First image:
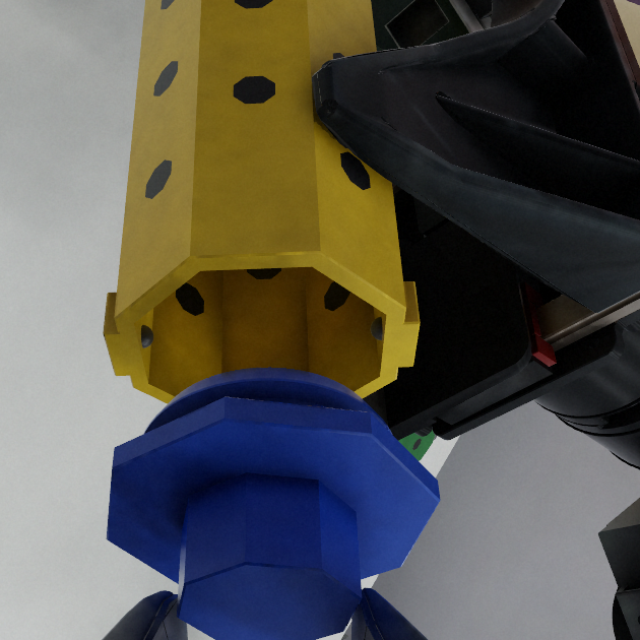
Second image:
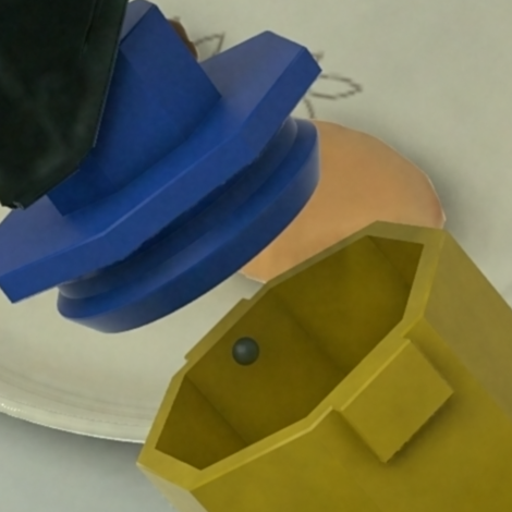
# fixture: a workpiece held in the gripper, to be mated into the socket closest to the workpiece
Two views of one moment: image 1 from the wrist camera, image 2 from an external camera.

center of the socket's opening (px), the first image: (261, 351)
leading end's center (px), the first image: (266, 439)
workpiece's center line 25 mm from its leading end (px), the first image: (267, 583)
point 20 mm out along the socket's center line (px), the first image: (261, 454)
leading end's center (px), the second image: (205, 245)
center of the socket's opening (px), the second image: (286, 348)
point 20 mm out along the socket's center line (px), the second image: (187, 234)
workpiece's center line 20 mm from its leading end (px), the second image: (111, 117)
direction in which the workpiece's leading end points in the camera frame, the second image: [0.59, 0.77, 0.25]
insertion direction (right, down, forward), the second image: [0.64, 0.72, 0.27]
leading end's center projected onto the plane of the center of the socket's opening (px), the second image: (292, 345)
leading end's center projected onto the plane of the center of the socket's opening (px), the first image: (265, 348)

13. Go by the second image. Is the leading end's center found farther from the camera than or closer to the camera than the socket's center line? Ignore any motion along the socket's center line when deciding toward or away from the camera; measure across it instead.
closer

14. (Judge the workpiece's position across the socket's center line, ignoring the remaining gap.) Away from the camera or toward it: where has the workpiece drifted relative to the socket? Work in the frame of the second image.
Toward it

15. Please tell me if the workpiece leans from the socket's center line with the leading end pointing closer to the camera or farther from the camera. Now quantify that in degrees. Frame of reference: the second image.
closer, 1.3°

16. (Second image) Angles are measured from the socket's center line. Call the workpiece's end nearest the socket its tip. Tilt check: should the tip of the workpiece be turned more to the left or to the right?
right

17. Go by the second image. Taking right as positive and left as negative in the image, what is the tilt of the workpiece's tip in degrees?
-4.4°
